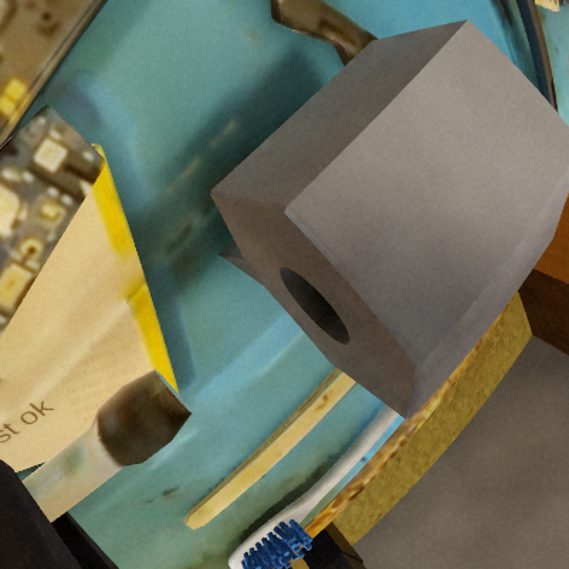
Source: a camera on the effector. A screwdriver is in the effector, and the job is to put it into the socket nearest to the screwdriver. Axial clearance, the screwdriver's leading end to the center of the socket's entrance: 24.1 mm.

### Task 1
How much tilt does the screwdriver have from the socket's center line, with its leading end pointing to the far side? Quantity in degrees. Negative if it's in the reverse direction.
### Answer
1
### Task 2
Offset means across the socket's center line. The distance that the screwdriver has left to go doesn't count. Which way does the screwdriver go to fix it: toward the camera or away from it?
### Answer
Toward the camera, 2.8 mm.
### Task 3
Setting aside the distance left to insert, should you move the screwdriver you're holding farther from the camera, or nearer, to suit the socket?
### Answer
Nearer
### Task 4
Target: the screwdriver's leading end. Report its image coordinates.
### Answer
[173, 390]
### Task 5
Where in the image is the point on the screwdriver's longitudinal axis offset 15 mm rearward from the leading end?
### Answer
[100, 452]
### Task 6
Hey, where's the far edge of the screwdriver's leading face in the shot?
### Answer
[175, 390]
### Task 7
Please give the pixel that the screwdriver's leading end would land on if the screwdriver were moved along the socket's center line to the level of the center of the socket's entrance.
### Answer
[289, 285]
